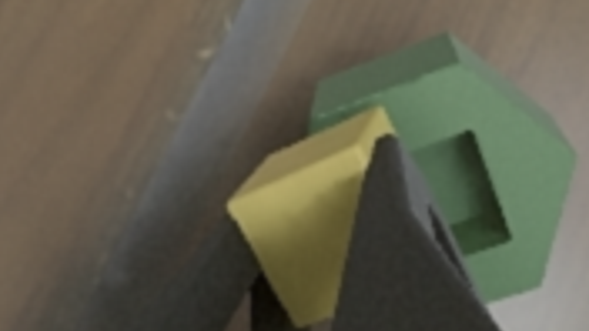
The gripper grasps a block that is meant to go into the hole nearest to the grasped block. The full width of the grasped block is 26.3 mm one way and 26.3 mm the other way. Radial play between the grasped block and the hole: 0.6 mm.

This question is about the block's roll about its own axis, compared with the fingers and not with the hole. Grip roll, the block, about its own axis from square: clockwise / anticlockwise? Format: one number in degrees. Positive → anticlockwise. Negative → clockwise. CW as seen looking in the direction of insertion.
1

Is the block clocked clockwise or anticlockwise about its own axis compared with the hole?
anticlockwise

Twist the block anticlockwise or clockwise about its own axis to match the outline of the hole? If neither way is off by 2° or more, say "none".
clockwise

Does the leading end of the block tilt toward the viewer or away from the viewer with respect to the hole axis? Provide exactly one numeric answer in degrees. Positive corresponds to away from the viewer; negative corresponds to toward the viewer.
5

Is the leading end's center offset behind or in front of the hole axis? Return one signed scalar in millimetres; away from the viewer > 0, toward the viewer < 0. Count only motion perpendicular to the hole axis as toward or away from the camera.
-9

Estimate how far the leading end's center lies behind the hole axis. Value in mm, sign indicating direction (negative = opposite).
-9

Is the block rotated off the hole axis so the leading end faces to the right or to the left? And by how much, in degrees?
right, 9°

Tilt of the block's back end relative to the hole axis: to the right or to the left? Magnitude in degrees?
left, 9°
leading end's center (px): (353, 187)
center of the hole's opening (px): (430, 208)
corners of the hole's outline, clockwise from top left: (345, 174), (472, 128), (513, 240), (393, 280)
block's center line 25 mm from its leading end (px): (327, 239)
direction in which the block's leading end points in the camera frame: [0.17, -0.32, 0.93]
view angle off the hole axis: 27°
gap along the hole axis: 6 mm
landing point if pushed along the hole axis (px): (353, 175)
